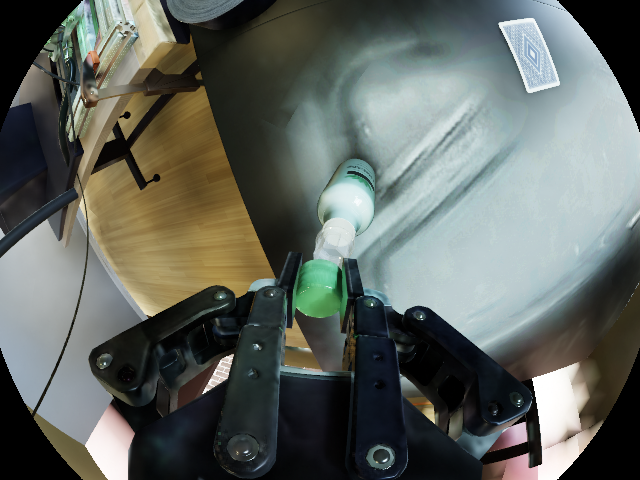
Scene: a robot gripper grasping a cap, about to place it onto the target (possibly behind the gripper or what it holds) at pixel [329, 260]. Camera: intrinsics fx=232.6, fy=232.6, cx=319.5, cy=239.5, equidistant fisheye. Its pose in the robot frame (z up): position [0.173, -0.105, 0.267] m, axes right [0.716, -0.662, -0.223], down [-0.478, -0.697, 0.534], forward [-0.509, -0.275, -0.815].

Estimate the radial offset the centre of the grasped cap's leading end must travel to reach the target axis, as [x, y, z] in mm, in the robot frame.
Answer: [4.1, -0.1, 0.0]
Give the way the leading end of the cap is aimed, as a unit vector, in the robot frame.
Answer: [-0.14, 0.13, -0.98]
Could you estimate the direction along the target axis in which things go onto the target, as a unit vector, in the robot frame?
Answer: [0.00, 0.00, -1.00]
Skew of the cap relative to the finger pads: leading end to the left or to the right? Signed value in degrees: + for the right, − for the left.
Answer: -1
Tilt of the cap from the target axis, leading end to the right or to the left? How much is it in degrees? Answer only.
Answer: 11° left
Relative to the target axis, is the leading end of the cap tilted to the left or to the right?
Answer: left
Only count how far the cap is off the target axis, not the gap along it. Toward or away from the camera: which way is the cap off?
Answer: Away from the camera
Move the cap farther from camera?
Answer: No
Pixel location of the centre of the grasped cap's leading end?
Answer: [320, 276]
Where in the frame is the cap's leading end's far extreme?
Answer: [315, 292]
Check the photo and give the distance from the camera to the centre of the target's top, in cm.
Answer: 13.5 cm
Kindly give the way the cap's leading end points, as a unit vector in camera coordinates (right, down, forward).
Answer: [0.04, -0.55, 0.84]
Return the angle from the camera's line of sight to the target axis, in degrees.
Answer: 39
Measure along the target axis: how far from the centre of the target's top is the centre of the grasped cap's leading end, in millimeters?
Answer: 12 mm
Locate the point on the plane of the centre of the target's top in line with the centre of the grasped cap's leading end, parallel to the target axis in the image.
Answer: [324, 263]
